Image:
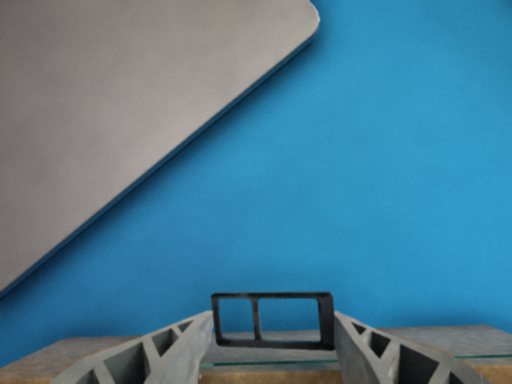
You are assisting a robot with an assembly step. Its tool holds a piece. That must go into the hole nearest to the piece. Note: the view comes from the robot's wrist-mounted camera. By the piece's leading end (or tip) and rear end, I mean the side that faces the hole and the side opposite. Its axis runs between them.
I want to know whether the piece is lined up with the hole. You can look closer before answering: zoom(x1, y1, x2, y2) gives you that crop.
zoom(130, 124, 390, 384)
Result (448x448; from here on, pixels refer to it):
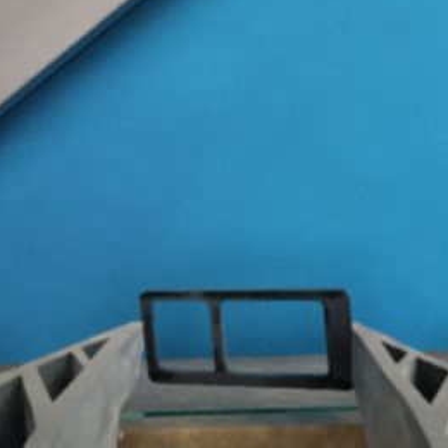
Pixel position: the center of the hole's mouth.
[251, 411]
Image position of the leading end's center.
[250, 385]
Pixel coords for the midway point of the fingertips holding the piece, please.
[244, 336]
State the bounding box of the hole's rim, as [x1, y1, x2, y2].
[141, 405, 361, 417]
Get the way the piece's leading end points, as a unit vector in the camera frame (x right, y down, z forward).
[0.05, 1.00, 0.06]
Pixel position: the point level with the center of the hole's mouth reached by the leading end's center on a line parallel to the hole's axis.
[251, 416]
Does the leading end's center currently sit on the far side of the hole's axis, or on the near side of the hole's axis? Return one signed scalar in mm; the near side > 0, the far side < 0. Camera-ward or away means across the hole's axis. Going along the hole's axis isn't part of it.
3
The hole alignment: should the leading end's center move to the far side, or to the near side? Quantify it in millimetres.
3 mm to the far side
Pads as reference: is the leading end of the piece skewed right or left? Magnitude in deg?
2 degrees right
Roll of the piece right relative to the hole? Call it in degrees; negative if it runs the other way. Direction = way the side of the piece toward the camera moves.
-11
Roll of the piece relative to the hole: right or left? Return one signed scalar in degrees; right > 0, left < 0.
-11
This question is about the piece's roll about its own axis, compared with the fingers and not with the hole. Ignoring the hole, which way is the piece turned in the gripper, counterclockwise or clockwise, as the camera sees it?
It's turned clockwise in the gripper.
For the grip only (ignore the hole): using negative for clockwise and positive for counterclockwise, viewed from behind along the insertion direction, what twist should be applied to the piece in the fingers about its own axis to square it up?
9°
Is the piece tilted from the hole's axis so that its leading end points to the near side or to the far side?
far side
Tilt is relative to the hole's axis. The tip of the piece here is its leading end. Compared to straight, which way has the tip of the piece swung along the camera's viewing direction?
Away from the camera
